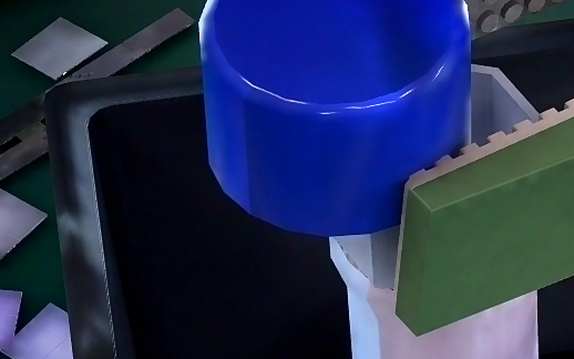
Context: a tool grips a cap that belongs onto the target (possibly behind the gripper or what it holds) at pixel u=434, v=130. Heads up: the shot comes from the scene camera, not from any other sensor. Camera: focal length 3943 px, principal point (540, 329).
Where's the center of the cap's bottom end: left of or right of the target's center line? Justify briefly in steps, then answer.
Lower end at (339, 140), target at (434, 130)
Gap along the axis ≈ 7.8 mm
Pushed straight on, it lands at (342, 182)
Its miss has a component of 95.4 px left
Scale that way ≈ 7.58 px/mm
Offset = 95.4 / 7.58 = 12.6 mm
Final answer: left
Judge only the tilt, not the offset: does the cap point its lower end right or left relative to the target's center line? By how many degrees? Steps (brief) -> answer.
Lower end at (339, 140)
20 mm back along its center line: (334, 29)
If it were straight, that would be at (330, 29)
The difference has a component of 4.0 px right
At about 7.94 px/mm, that's 4.0 / 7.94 = 0.5 mm
Its back end leans asin(0.5 / 20) = 1° that way, so its lower end points left
Final answer: left, 1°
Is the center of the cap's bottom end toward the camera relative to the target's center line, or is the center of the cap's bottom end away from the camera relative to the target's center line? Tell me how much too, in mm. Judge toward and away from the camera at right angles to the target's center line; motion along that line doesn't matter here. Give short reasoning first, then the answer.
Lower end at (339, 140), target at (434, 130)
Gap along the axis ≈ 7.8 mm
Pushed straight on, it lands at (342, 182)
Its miss has a component of 46.5 px toward the camera
Scale that way ≈ 5.4 px/mm
Offset = 46.5 / 5.4 = 8.6 mm
Final answer: toward, 8.6 mm
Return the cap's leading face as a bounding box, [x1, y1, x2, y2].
[208, 50, 469, 235]
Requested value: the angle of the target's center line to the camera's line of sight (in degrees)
45°
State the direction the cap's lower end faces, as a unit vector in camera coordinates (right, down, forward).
[-0.01, 0.67, 0.74]
